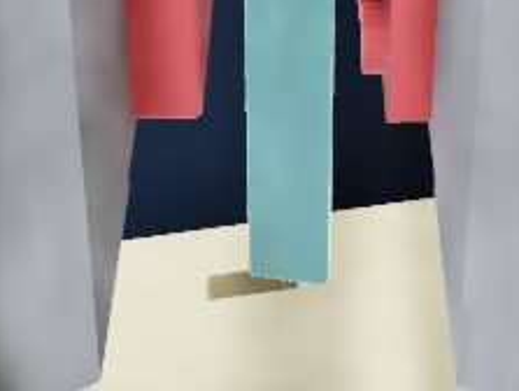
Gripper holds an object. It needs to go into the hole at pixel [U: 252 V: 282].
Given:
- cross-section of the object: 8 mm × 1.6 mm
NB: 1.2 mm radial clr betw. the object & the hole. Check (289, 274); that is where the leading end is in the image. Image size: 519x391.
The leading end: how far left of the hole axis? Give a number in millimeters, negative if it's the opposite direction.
-4.0

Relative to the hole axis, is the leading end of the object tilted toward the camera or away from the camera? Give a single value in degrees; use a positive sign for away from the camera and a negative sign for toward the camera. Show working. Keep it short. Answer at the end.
If it were straight, the object would be seen about 50° from end-on
It's seen about 43° from end-on
Its back end leans 50 - 43 = 7° toward the camera, so its leading end points away from the camera
So: 7

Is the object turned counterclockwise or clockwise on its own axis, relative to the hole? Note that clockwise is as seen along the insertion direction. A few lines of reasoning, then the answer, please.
Across its leading end, its midline runs from (250, 269) to (328, 280)
Matched to the hole, that would run from (249, 275) to (329, 273)
So it's rolled about 12° clockwise
So: clockwise

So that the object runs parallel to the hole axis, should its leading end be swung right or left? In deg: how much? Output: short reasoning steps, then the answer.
Leading end at (289, 274)
30 mm back along its center line: (289, 35)
If it were straight, that would be at (244, 16)
The difference has a component of 40.0 px right
At about 10.86 px/mm, that's 40.0 / 10.86 = 3.7 mm
Its back end leans asin(3.7 / 30) = 7° that way, so its leading end points left
So: 7° right

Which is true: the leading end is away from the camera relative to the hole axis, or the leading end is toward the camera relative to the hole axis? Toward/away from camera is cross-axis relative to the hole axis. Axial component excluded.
toward
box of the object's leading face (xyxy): [248, 263, 330, 286]
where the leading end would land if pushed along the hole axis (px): (306, 373)
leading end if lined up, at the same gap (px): (234, 189)
